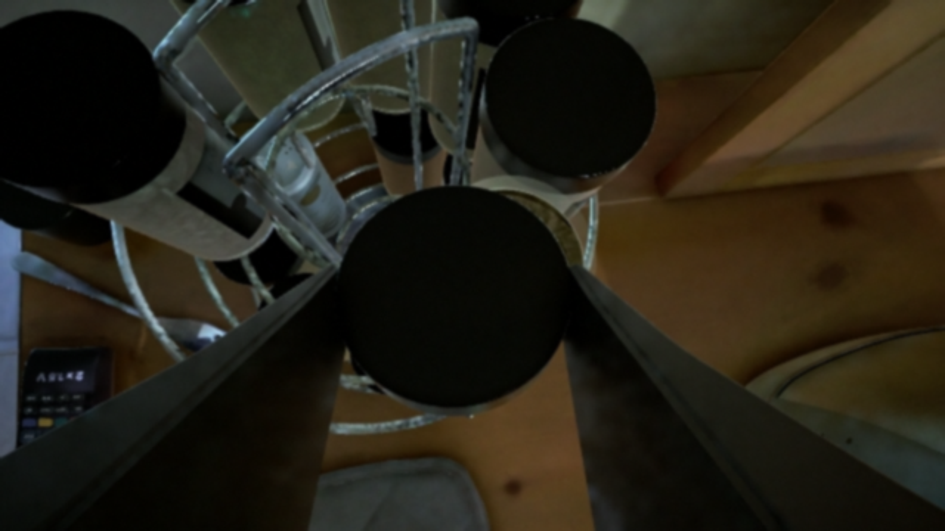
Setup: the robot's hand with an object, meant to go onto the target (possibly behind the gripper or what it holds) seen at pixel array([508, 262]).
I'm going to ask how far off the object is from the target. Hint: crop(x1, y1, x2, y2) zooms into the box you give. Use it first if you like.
crop(200, 101, 630, 531)
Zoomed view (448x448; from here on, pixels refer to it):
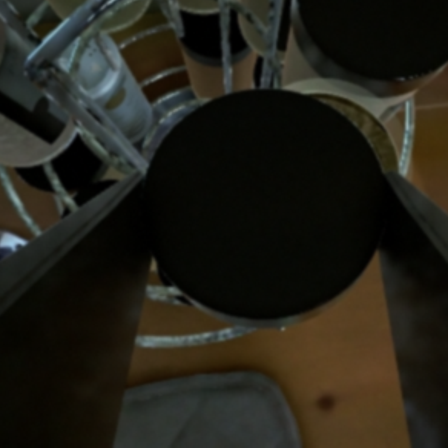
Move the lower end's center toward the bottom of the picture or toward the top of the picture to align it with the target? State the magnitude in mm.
Up, 12.9 mm
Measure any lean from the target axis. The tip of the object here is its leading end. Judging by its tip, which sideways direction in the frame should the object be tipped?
Left
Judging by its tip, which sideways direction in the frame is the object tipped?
Right
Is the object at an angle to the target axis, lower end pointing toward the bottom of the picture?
Yes
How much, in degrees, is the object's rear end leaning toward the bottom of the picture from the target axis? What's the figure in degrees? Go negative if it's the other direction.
-13
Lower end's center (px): [266, 214]
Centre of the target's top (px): [320, 168]
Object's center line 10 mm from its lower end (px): [264, 196]
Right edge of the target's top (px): [399, 170]
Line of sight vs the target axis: 15°
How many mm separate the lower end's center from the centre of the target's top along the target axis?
Can't tell exactly when looking along the axis: about 5 to 18 mm. A look from the side would settle it.
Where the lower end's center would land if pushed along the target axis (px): [262, 221]
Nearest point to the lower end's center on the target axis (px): [332, 153]
